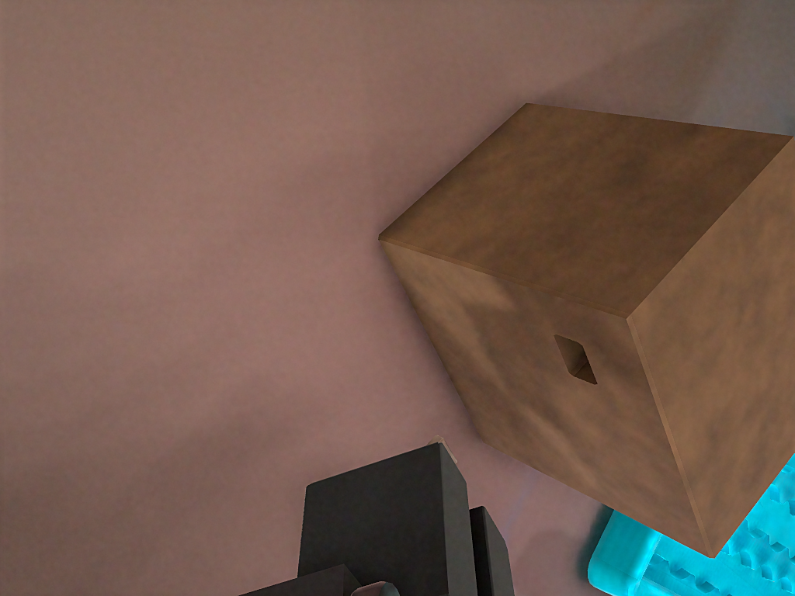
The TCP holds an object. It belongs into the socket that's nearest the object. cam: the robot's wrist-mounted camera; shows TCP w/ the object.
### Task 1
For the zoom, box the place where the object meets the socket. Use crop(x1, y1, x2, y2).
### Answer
crop(400, 250, 640, 490)
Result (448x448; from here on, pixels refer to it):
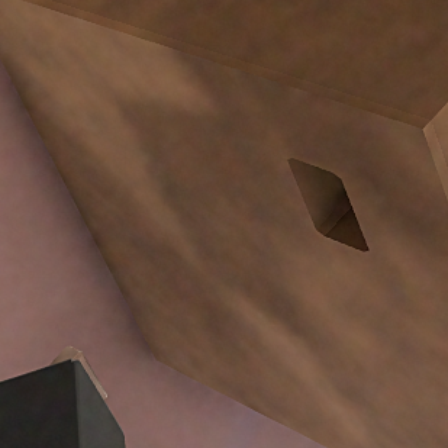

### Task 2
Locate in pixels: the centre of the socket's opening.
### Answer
(328, 205)

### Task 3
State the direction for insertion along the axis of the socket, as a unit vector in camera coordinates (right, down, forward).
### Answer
[0.68, -0.64, 0.36]

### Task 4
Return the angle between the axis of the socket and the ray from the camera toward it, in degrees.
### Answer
64°

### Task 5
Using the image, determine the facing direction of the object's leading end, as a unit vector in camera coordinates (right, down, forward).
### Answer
[0.66, -0.64, 0.38]

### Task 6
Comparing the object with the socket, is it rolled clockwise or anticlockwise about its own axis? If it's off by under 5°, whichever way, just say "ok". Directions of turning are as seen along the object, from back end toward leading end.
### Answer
ok

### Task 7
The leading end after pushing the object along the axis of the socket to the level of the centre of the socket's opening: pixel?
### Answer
(285, 163)

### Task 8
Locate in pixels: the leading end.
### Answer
(88, 370)

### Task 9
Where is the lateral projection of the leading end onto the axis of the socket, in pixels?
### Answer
(134, 415)

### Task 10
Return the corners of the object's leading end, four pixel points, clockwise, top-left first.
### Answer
(66, 342), (83, 350), (110, 397), (93, 389)

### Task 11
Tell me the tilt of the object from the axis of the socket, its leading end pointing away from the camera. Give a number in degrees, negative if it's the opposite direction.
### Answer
+1

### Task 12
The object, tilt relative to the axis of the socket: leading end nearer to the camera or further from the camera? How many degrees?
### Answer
further, 1°

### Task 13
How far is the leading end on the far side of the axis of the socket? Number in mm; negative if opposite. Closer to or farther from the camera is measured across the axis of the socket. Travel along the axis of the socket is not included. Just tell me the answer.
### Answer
-0.3

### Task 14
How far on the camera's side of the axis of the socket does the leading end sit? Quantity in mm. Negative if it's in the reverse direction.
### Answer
+0.3
